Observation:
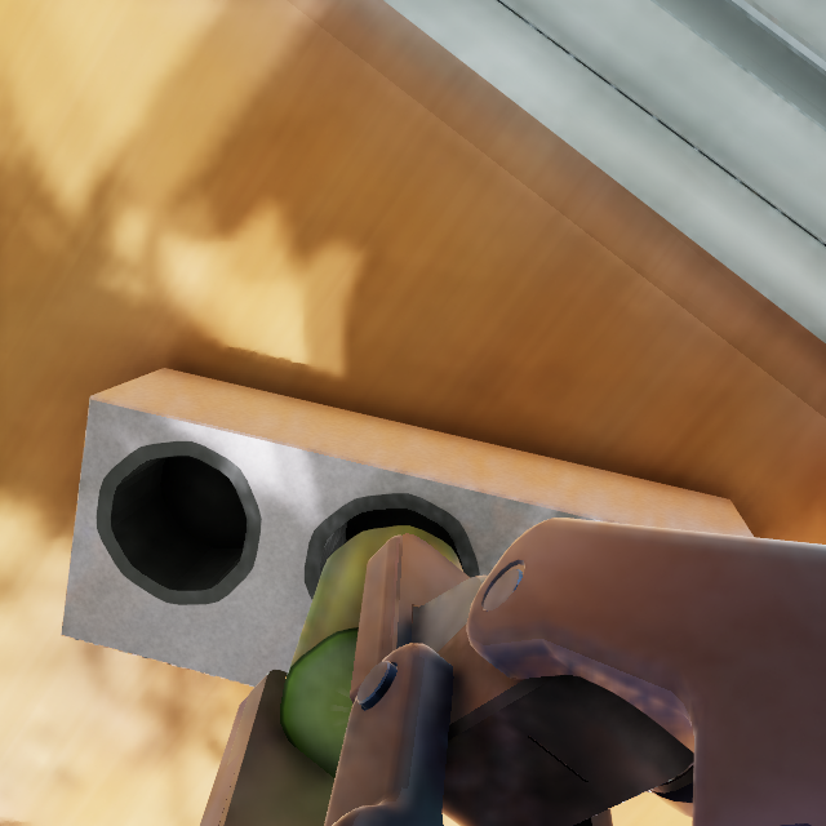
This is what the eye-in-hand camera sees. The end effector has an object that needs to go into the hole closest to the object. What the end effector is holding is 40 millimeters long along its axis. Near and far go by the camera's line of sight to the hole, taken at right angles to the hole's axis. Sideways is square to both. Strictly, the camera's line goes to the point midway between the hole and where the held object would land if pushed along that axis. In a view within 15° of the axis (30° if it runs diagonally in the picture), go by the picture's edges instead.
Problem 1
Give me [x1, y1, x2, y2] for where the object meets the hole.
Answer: [230, 380, 580, 730]
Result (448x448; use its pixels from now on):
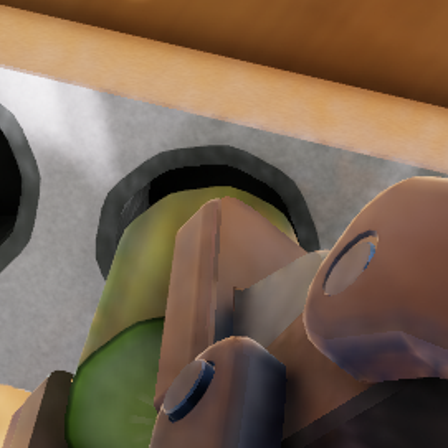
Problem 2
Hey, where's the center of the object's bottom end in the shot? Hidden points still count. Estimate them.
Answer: (210, 276)
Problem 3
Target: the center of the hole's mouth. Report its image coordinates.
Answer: (207, 252)
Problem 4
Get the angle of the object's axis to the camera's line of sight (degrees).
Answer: 24
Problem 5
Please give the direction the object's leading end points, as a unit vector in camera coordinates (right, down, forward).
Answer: [0.03, -0.22, 0.98]
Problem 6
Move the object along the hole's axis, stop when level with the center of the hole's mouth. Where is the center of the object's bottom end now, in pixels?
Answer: (220, 252)
